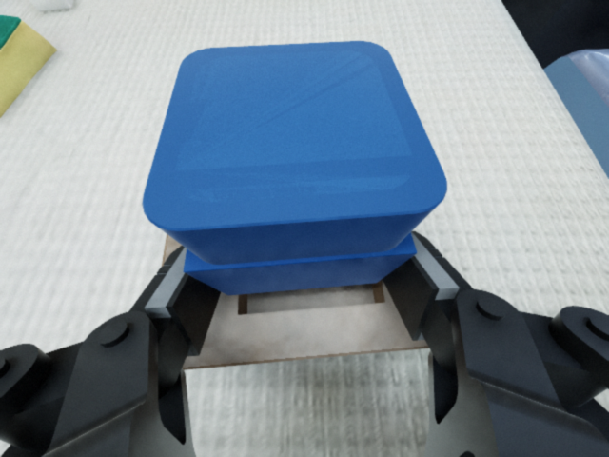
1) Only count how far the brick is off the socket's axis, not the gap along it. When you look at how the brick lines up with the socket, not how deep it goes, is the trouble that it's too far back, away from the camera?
Yes
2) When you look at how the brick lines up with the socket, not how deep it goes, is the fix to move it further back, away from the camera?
No
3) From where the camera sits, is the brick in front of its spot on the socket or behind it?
behind
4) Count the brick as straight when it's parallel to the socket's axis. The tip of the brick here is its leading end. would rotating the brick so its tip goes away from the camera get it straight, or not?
yes
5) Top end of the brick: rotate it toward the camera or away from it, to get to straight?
Toward
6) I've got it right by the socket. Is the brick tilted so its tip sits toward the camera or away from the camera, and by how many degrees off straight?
Tip toward the camera, 4.3°
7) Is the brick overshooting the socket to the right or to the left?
left
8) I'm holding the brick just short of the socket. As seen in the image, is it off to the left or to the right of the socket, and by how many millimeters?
To the left, 3.3 mm
